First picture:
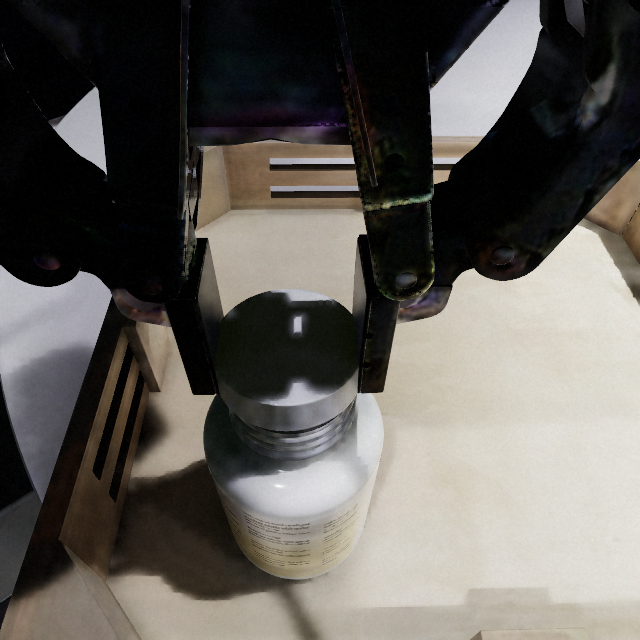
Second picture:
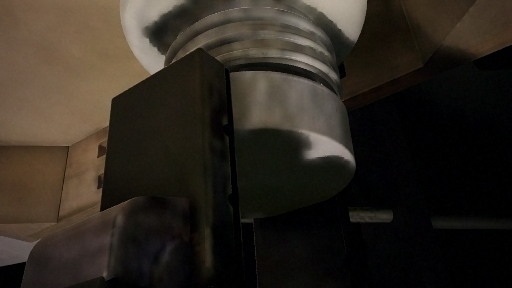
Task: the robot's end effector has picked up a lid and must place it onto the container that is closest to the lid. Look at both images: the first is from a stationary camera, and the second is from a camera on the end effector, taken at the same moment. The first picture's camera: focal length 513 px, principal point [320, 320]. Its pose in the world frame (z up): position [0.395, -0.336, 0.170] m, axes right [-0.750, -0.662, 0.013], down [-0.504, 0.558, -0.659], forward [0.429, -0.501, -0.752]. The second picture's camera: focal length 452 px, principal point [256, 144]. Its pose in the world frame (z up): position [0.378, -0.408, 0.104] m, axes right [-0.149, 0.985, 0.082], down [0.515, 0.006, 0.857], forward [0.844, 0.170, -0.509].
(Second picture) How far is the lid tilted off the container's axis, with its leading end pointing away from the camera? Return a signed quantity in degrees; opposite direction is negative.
-1

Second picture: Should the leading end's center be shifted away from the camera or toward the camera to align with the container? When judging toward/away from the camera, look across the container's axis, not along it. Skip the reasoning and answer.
Toward
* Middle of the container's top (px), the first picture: [292, 378]
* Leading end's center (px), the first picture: [289, 367]
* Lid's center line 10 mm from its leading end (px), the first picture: [288, 343]
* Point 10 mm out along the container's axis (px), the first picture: [290, 356]
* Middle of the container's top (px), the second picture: [255, 117]
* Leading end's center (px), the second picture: [248, 132]
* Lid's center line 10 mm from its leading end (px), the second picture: [252, 177]
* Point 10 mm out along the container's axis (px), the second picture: [259, 161]
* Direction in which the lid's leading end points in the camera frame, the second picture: [-0.07, -0.87, 0.49]
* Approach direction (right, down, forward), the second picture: [-0.08, -0.86, 0.51]
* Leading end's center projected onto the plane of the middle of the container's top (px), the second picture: [248, 123]
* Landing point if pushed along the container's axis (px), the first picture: [289, 372]
